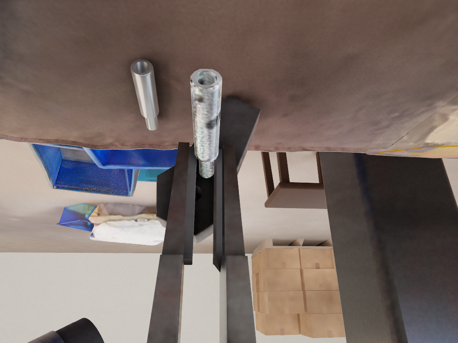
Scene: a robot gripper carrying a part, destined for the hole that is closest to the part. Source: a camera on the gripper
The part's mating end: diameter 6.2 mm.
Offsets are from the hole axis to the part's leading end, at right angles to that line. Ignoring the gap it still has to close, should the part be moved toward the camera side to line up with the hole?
Yes
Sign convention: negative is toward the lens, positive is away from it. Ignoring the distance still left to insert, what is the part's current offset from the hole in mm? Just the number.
6.8
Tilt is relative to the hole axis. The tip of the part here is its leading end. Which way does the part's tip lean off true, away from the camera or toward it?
Toward
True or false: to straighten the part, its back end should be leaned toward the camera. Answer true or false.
true
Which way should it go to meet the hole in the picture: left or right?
Left
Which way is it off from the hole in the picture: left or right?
Right
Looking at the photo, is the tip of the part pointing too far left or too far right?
It's pointing too far left.
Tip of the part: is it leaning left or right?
Left.
